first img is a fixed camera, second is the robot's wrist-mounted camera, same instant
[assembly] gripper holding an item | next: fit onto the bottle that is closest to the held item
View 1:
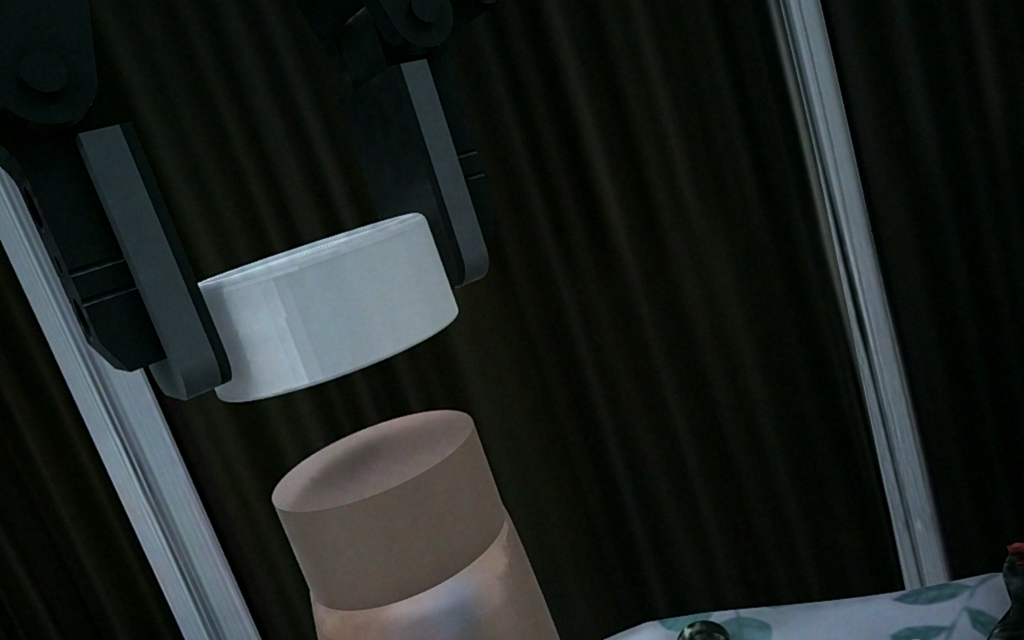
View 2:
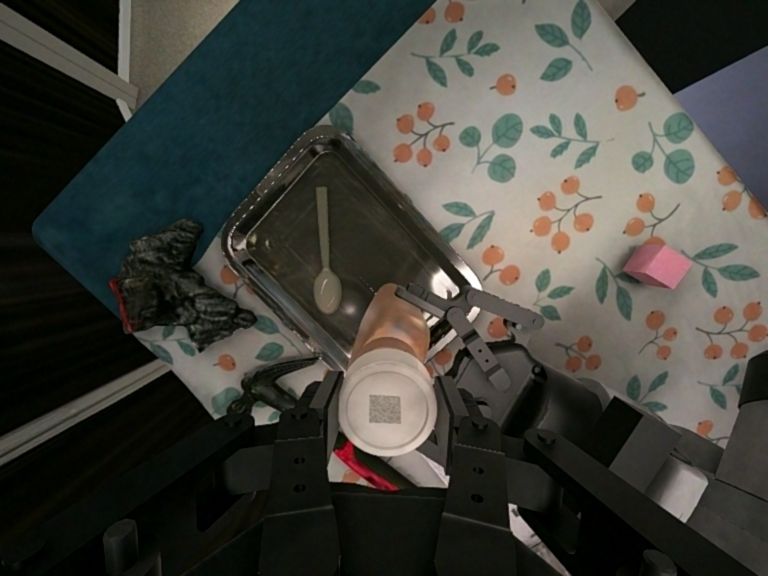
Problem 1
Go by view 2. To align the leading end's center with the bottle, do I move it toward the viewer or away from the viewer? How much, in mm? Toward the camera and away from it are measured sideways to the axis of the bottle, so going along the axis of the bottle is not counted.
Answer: 3.2 mm away
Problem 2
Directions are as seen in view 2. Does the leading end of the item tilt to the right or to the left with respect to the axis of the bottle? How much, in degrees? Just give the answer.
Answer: 1° right
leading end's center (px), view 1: (341, 351)
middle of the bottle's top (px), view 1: (374, 455)
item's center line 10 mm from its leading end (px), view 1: (321, 295)
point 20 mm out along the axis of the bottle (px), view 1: (333, 350)
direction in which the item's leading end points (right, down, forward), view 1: [0.30, 0.93, 0.20]
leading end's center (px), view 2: (387, 392)
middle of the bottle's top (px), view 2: (387, 381)
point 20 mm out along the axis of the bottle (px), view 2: (387, 398)
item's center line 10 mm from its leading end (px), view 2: (387, 402)
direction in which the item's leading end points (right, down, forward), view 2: [0.02, -0.13, 0.99]
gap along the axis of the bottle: 20.0 mm
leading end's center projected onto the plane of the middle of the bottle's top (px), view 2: (387, 375)
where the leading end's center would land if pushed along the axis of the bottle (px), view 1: (382, 457)
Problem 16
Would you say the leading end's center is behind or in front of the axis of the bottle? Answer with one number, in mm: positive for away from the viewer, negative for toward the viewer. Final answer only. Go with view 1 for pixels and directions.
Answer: -2.9
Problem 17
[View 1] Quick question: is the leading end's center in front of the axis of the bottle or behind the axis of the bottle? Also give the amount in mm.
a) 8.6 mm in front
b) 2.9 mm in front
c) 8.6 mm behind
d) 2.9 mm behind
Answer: b
